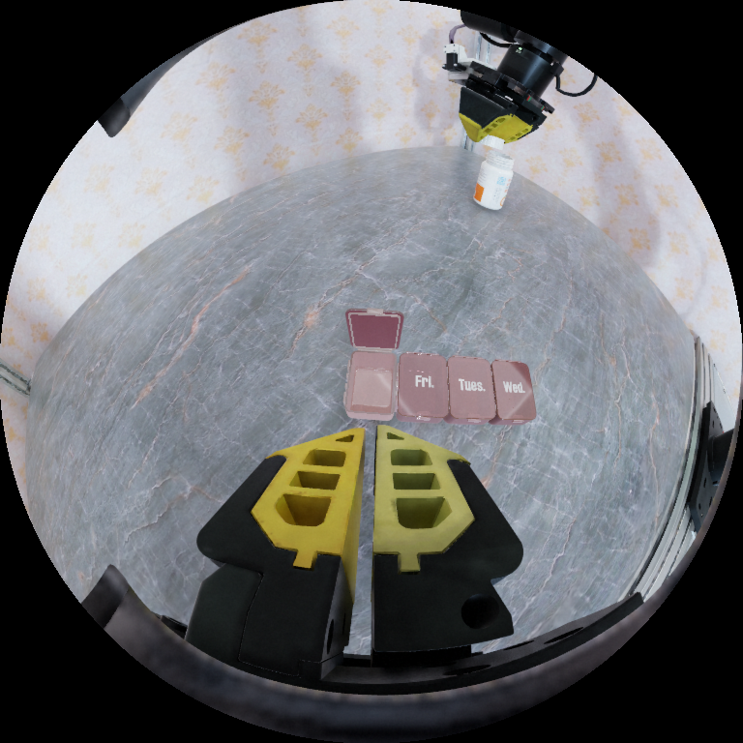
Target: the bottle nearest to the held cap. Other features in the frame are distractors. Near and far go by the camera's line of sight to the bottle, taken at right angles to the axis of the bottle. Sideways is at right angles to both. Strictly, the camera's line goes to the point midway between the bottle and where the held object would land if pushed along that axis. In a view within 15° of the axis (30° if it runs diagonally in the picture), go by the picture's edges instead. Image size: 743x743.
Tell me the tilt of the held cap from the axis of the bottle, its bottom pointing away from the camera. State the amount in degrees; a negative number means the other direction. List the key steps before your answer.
If it were straight, the held cap would be seen about 80° from end-on
It's seen about 89° from end-on
Its back end leans 89 - 80 = 9° away from the camera, so its bottom points toward the camera
Answer: -9

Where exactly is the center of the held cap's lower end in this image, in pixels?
(486,144)

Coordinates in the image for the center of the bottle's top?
(501,154)

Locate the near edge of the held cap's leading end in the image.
(485,145)

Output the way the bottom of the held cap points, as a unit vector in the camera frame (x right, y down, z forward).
[-0.06, 0.55, 0.83]

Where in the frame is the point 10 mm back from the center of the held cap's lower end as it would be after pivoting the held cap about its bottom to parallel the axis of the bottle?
(487,138)

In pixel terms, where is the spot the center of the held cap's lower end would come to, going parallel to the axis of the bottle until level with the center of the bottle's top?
(484,150)
